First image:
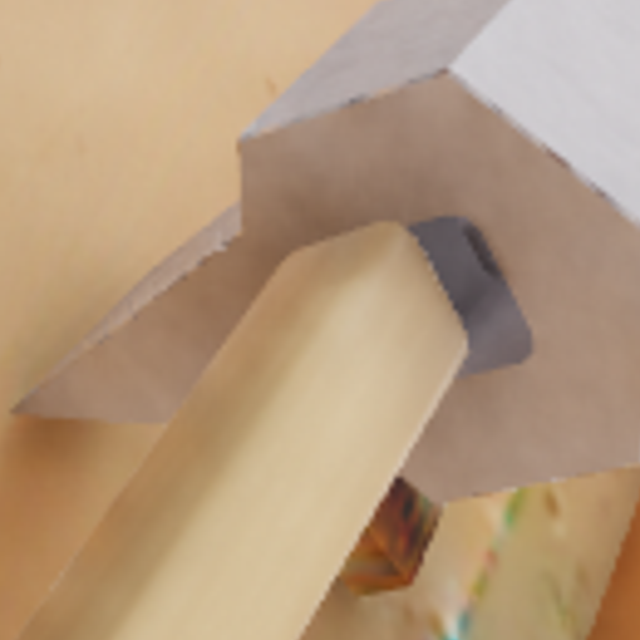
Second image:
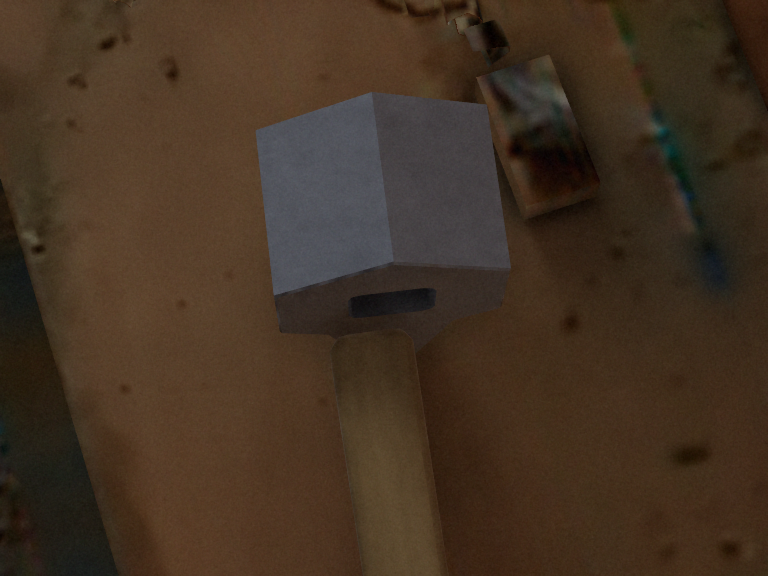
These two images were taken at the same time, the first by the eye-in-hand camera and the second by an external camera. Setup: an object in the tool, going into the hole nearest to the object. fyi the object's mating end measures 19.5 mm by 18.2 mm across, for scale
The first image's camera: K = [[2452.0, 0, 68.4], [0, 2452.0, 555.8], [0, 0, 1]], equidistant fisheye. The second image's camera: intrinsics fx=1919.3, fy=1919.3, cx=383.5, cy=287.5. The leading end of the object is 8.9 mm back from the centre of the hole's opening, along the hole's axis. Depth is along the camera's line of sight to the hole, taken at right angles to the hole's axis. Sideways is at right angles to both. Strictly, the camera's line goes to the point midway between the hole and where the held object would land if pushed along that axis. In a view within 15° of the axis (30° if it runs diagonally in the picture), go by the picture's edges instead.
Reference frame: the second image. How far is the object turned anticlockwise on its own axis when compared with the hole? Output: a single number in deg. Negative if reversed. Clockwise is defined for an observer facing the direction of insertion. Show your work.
Across its leading end, its midline runs from x=332, y=348 to x=408, y=338
Matched to the hole, that would run from x=332, y=348 to x=408, y=338
So it's rolled about 0°
Answer: 0
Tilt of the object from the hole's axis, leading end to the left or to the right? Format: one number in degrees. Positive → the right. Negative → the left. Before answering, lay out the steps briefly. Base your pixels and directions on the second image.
Leading end at x=370, y=343
50 mm back along its center line: x=401, y=549
If it were straight, that would be at x=396, y=555
The difference has a component of 5.9 px to the right
At about 4.44 px/mm, that's 5.9 / 4.44 = 1.3 mm
Its rear end leans asin(1.3 / 50) = 1° that way, so its leading end points to the left
Answer: -1
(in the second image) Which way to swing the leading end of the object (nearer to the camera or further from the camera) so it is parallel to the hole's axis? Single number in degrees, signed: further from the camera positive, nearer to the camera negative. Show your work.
If it were straight, the object would be seen about 75° from end-on
It's seen about 69° from end-on
Its rear end leans 75 - 69 = 6° nearer to the camera, so its leading end points further from the camera
Answer: -6
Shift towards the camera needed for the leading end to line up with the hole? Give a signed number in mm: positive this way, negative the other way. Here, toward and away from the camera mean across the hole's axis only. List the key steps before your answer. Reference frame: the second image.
The second image: leading end at x=370, y=343, hole at x=392, y=303
The first image: leading end at x=382, y=294, hole at x=440, y=301
Let g be the gap along the axis, d the offset away from the second image's camera, and s the offset to the right in the second image
s ≈ -6.3 mm
In the second image it looks 8.7 mm out along the axis: 0.96 g + 0.27 d = 8.7
In the first image it looks 3.7 mm out along the axis: 0.64 g + 0.68 d + 0.35 s = 3.7
Solving: g = 9.0 mm, d = 0.2 mm
Answer: 0.2
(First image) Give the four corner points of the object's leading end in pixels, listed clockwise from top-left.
x=288, y=250, x=407, y=209, x=477, y=340, x=358, y=376
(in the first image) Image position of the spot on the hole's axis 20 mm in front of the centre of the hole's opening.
x=370, y=388
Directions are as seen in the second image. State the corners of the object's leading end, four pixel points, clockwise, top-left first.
x=331, y=335, x=408, y=324, x=407, y=350, x=333, y=361
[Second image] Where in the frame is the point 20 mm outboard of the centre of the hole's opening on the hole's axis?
x=402, y=385
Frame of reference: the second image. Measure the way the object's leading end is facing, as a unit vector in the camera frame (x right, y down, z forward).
[-0.14, -0.91, 0.39]
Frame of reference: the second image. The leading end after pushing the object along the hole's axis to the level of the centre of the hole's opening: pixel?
x=365, y=307
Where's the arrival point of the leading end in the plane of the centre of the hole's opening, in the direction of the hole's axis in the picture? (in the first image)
x=413, y=257
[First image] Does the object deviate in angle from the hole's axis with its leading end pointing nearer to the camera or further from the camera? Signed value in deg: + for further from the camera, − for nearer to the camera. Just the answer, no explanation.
5
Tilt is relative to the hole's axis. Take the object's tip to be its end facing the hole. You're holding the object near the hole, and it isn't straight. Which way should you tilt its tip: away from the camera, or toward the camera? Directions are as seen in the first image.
toward
